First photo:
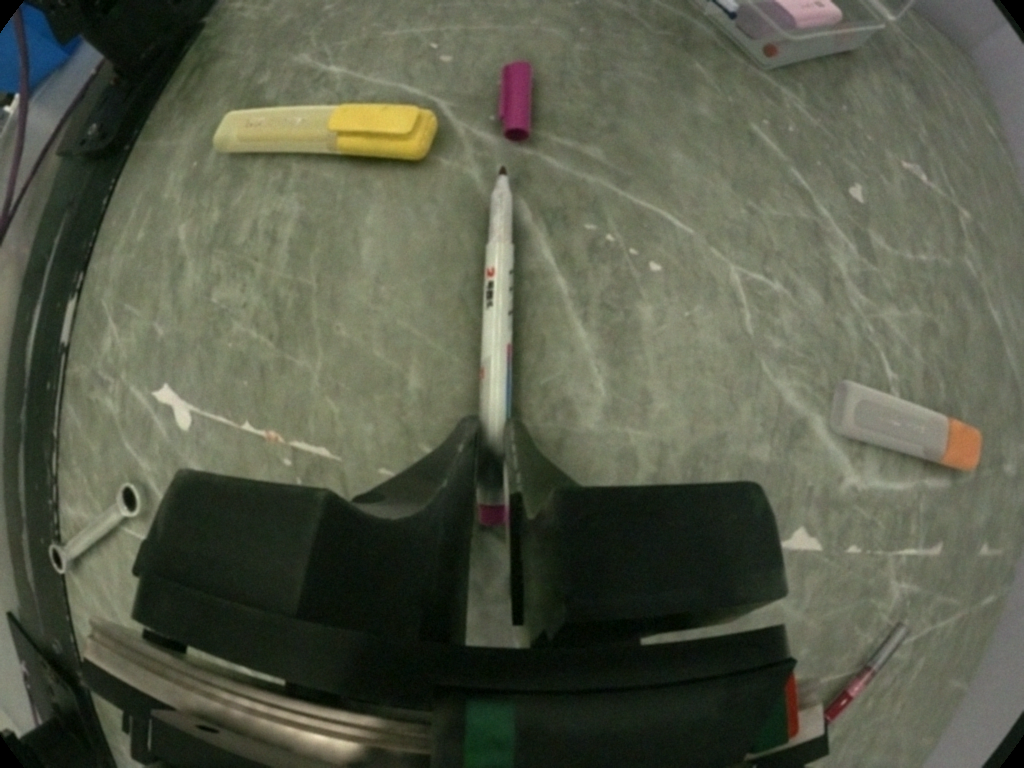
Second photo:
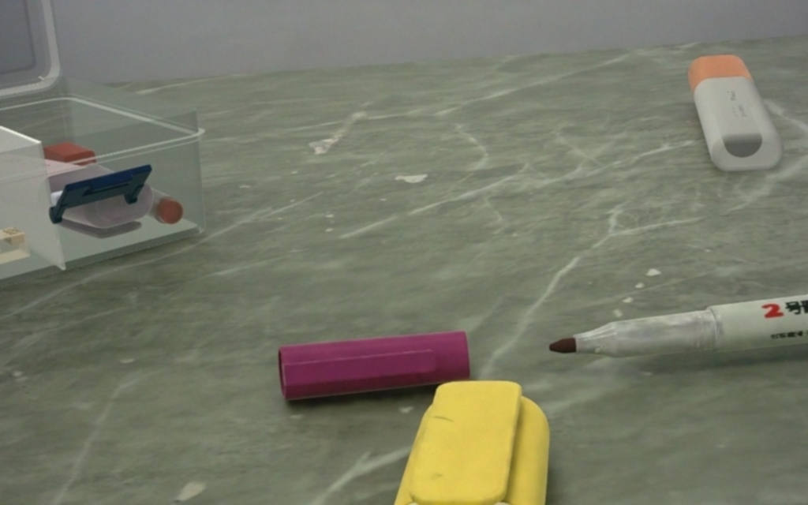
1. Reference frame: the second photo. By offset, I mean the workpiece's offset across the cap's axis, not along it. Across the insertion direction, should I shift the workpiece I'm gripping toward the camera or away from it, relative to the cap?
I should shift it away from the camera.
